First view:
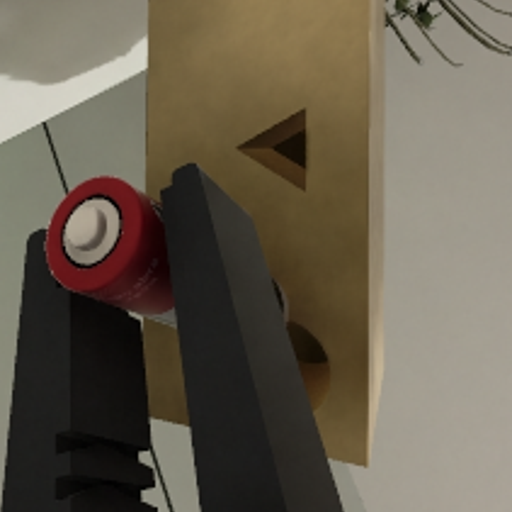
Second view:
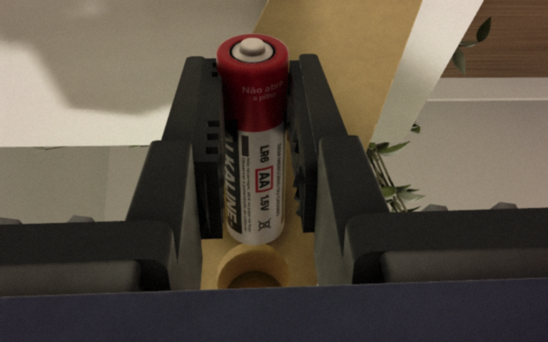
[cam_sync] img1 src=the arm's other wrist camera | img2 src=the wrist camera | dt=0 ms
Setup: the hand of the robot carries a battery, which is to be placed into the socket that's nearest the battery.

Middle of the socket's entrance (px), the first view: [279, 368]
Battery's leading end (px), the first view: [252, 311]
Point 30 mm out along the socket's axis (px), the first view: [233, 442]
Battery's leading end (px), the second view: [255, 225]
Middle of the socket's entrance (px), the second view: [253, 277]
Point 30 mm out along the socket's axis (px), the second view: [250, 243]
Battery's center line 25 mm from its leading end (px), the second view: [254, 146]
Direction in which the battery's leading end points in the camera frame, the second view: [-0.01, 0.75, 0.67]
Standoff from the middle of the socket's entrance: 5 mm
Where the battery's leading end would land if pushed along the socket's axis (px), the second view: [255, 231]
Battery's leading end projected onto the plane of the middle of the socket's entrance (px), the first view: [259, 304]

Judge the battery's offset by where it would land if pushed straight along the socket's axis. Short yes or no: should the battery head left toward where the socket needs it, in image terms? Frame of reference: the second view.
Yes

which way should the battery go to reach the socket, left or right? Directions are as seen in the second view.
left

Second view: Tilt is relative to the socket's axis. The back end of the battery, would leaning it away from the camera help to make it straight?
No

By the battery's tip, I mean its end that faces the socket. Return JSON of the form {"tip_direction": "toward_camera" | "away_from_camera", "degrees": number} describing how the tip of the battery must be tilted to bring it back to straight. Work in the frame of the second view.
{"tip_direction": "away_from_camera", "degrees": 25}

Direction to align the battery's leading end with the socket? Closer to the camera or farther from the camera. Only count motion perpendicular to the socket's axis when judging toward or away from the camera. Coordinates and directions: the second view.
Closer

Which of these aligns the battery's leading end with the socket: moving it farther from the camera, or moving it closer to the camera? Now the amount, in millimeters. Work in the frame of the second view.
12 mm closer
